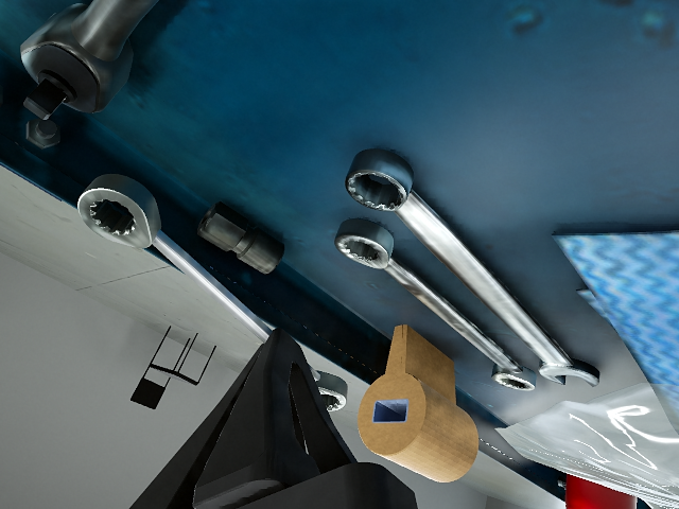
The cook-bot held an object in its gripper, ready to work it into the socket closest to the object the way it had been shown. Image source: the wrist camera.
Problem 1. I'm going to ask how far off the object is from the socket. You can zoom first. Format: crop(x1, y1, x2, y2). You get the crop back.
crop(270, 309, 470, 509)
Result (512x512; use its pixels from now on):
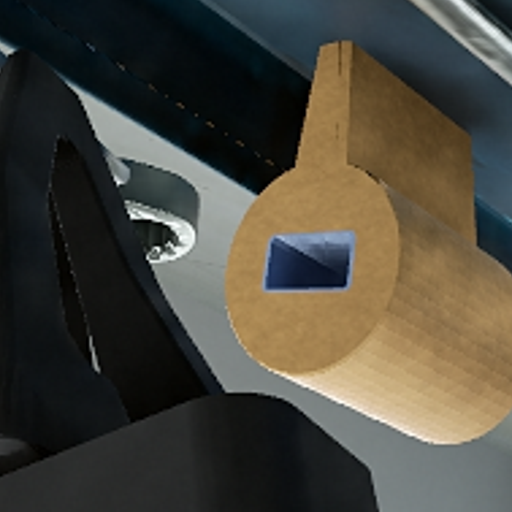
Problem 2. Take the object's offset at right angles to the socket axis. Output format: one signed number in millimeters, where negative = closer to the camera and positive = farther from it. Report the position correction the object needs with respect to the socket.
10.6
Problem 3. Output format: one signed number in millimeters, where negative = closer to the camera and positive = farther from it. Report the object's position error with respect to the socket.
-10.6
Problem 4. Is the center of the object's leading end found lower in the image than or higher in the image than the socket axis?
Lower
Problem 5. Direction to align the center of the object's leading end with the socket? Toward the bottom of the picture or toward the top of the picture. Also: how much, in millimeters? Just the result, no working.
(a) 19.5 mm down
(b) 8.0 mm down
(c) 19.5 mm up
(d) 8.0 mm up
d
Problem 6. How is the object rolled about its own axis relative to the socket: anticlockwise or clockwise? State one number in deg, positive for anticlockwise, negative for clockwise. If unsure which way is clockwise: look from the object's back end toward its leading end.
+14
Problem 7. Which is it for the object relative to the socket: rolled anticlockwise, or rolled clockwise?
Anticlockwise
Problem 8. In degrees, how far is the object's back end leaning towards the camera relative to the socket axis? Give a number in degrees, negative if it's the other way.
+2
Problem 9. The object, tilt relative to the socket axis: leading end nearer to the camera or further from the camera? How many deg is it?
2 deg further
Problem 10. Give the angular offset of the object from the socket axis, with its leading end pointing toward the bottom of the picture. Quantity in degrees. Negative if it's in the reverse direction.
+9
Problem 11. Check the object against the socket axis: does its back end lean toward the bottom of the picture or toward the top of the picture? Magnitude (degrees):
9 deg up
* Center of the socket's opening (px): (308, 261)
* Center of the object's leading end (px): (174, 239)
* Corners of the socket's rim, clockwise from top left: (272, 237), (352, 232), (346, 288), (264, 289)
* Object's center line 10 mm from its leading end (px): (141, 211)
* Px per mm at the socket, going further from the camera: 4.0
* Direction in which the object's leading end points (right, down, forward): [0.54, 0.65, 0.54]
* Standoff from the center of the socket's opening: 46.0 mm
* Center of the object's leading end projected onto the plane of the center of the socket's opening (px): (328, 321)
